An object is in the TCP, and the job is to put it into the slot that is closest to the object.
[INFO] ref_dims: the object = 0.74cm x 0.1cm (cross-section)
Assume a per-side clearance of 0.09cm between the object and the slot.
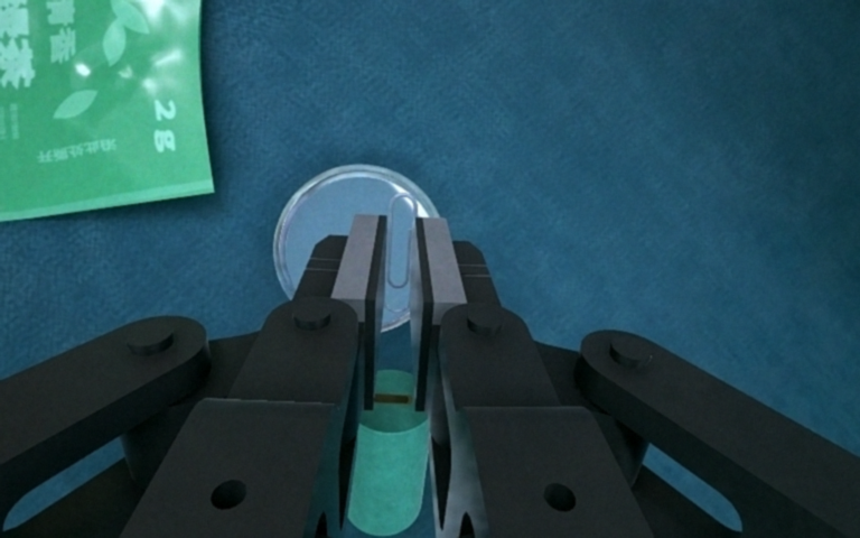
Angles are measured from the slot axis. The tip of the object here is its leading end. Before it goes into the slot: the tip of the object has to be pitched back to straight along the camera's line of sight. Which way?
Away from the lens

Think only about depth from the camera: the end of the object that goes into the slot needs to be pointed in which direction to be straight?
Away from the camera

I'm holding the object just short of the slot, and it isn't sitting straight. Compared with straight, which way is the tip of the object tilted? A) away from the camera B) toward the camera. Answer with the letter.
B

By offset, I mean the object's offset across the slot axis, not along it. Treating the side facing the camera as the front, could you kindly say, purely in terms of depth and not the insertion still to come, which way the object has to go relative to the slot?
Toward the front

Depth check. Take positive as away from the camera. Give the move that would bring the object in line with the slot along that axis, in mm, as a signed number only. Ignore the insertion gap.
-1

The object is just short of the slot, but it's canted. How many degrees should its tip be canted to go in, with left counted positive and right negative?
+2°
